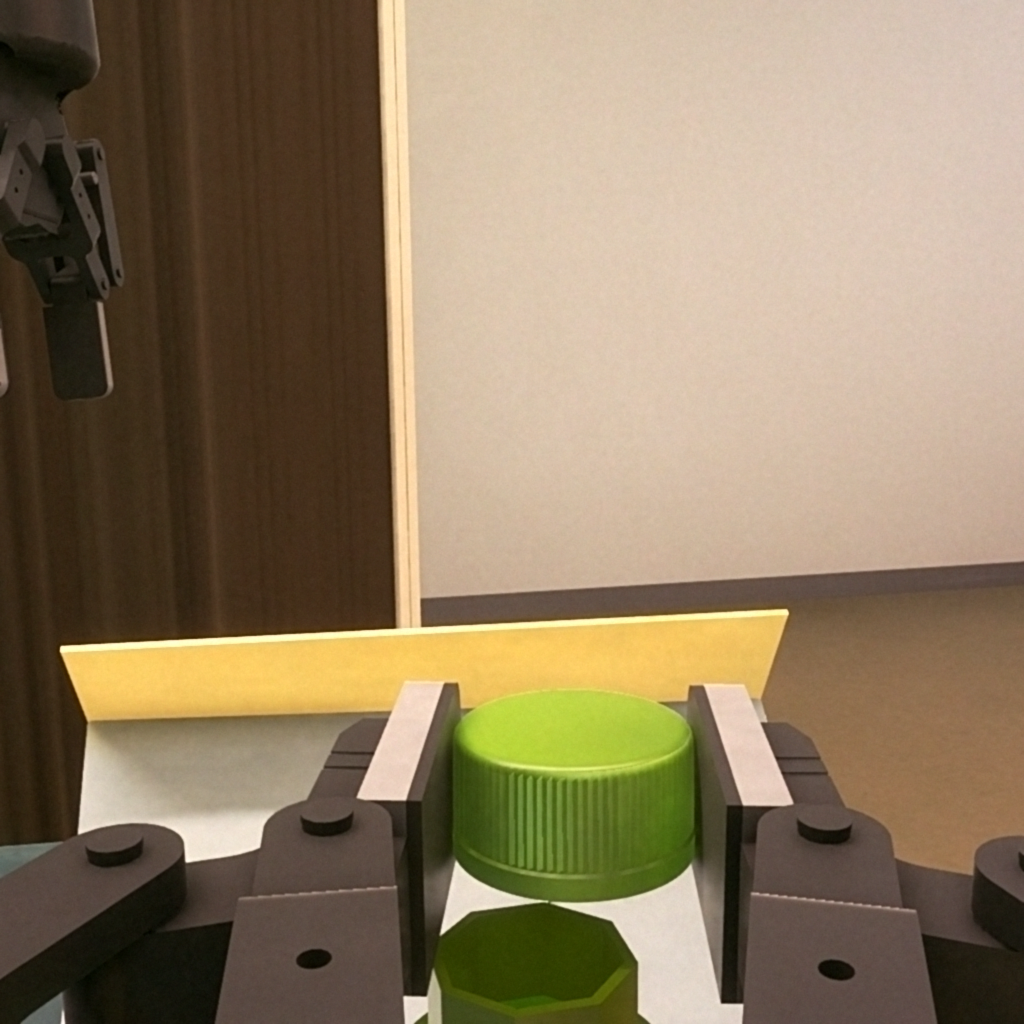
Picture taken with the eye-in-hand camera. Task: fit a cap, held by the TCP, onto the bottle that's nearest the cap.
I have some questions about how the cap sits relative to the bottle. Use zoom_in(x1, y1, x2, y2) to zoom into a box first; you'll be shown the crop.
zoom_in(260, 514, 770, 1024)
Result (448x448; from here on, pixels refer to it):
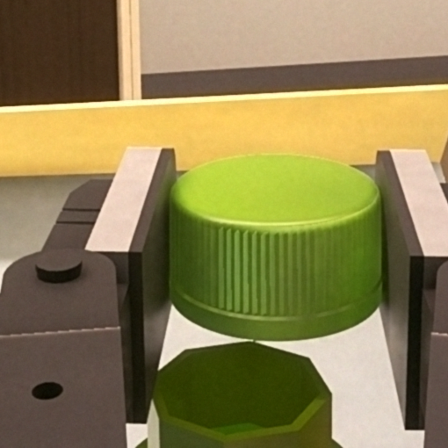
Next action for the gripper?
Shift the cap 5.2 mm to the left and 12.2 mm nearer to the camera. Then guide it straight on.
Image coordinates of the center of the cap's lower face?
(275, 290)
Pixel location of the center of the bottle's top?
(238, 386)
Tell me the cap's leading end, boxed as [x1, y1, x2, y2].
[169, 248, 382, 342]
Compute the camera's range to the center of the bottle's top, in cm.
15.2 cm
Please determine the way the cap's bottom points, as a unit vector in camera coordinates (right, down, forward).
[0.01, 0.98, 0.18]
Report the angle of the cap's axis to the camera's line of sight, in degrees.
64.7 deg
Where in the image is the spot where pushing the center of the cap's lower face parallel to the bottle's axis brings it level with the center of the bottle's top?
(275, 341)
